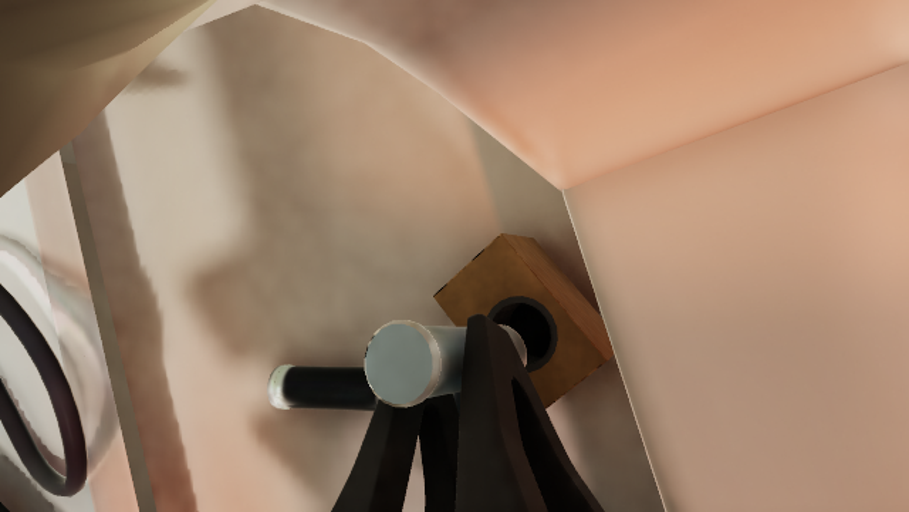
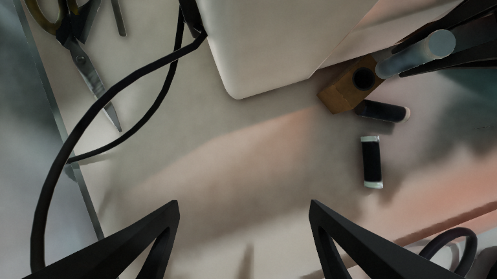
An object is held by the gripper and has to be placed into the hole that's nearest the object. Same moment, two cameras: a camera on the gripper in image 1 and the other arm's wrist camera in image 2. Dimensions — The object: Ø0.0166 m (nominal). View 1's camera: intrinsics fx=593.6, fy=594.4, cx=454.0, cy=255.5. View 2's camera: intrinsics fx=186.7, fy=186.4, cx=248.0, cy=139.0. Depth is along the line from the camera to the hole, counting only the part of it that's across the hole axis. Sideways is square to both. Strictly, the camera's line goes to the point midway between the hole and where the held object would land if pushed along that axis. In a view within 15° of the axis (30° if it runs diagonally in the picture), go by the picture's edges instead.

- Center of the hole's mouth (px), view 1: (519, 334)
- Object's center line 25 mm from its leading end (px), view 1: (456, 358)
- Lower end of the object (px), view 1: (498, 355)
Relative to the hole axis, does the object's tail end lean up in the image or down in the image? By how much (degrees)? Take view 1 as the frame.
8° up
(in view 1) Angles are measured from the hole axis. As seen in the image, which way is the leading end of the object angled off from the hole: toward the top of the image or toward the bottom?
bottom
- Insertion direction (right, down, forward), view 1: [0.38, 0.01, 0.92]
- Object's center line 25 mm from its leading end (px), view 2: (407, 58)
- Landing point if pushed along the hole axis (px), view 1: (521, 344)
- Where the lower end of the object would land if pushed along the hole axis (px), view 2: (366, 78)
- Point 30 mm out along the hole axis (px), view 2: (388, 66)
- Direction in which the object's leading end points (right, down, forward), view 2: [0.05, -0.07, 1.00]
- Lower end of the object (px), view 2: (384, 69)
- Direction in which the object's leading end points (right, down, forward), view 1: [0.45, 0.12, 0.88]
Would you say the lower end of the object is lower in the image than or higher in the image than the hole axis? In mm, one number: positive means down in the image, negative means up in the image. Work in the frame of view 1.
3.1
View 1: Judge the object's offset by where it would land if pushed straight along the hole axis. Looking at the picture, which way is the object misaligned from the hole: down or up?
Down
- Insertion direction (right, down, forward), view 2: [-0.06, 0.01, 1.00]
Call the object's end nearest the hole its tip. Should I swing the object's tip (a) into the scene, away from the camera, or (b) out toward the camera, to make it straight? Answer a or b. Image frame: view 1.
a
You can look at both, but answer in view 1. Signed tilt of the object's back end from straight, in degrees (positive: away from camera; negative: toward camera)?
+2°
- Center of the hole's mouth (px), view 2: (363, 79)
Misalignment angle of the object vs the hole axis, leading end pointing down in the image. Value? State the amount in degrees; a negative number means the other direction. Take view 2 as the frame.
-1
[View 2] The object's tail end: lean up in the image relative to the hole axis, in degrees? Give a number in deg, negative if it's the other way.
-1
